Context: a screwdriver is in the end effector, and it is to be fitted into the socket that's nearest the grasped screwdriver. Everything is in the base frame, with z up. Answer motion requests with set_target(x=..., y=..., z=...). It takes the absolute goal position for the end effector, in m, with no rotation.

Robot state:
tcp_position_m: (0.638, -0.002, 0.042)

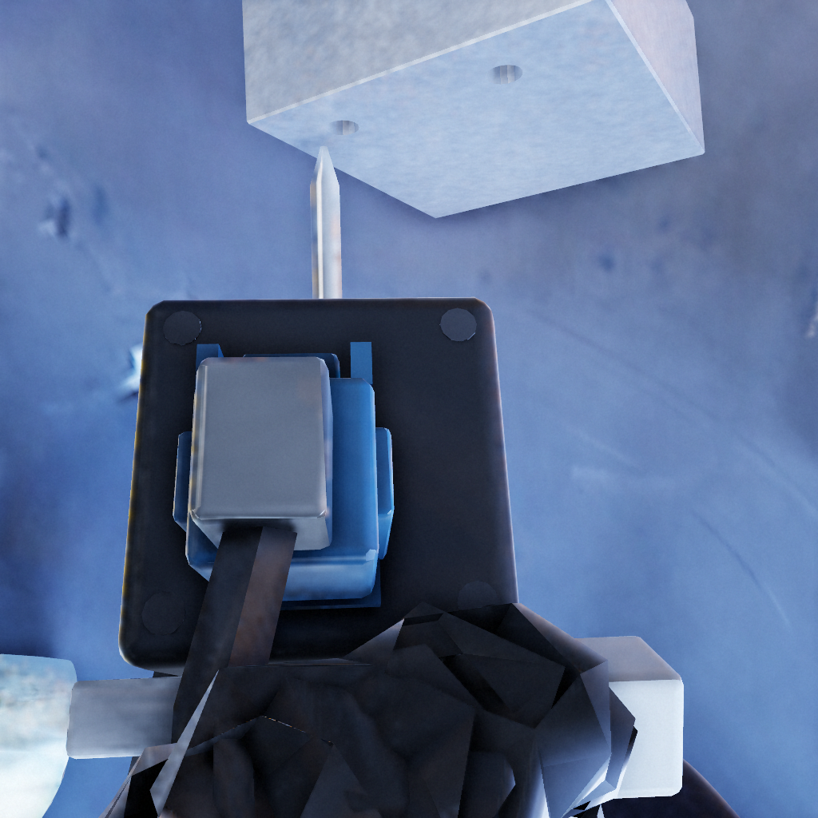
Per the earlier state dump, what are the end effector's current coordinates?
(0.638, -0.002, 0.042)
